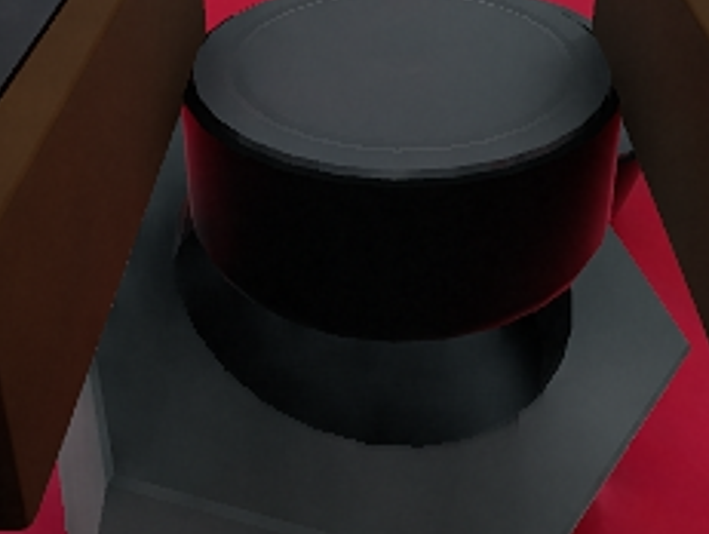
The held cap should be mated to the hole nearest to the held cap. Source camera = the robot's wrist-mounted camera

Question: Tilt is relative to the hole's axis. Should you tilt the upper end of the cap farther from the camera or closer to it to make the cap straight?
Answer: closer

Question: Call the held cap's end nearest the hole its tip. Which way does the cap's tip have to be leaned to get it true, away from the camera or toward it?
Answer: Away

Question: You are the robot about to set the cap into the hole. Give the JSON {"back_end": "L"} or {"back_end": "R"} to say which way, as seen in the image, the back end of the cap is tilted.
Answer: {"back_end": "L"}
